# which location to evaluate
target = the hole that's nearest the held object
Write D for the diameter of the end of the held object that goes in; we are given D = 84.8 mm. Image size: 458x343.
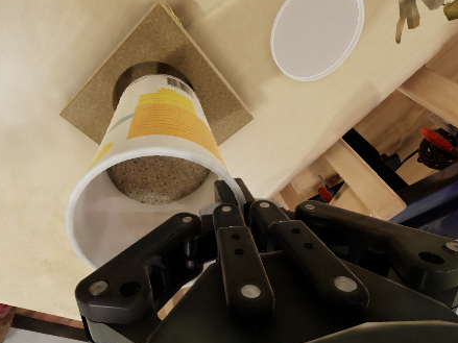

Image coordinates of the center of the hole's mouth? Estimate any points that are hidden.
(155,105)

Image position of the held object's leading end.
(161,118)

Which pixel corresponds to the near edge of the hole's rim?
(155,60)

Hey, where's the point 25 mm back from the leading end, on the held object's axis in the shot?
(161,127)

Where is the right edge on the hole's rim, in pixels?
(197,107)

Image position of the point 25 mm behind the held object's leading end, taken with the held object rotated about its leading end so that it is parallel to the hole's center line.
(161,130)

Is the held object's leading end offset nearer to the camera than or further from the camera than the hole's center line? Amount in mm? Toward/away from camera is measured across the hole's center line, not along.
further, 1.2 mm

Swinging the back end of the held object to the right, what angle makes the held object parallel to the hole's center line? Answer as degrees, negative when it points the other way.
0

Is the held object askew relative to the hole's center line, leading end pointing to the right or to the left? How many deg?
0 degrees

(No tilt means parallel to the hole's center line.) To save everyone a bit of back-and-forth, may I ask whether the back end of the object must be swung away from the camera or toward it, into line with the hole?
Away

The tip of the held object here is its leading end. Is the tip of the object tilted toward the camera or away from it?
away
